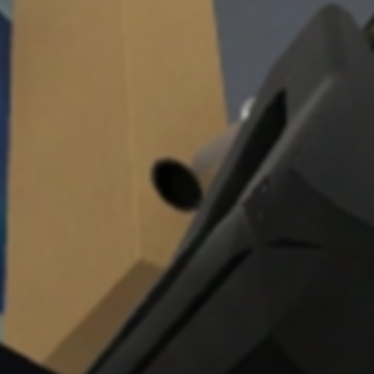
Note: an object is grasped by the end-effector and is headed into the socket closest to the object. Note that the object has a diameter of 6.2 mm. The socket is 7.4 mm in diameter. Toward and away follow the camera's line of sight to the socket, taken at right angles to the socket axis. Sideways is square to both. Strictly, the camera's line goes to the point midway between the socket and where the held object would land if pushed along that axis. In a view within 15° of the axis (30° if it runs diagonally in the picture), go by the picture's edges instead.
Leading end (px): (197, 167)
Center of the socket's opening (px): (177, 184)
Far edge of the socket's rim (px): (188, 172)
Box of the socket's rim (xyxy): [155, 162, 198, 207]
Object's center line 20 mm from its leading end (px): (270, 111)
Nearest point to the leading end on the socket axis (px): (185, 175)
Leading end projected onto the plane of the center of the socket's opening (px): (188, 176)
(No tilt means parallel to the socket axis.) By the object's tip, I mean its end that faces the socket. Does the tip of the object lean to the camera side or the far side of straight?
It leans to the far side, by 12°.
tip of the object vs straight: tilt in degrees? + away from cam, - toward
+12°
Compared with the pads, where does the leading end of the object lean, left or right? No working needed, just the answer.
Left
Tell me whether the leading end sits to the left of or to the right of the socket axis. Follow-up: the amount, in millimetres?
0.4 mm right
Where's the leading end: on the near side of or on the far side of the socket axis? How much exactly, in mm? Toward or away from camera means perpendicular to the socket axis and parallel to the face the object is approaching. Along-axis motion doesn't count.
3.1 mm to the far side
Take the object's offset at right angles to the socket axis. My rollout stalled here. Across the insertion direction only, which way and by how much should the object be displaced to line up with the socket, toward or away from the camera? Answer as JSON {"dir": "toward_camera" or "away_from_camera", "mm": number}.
{"dir": "toward_camera", "mm": 3.1}
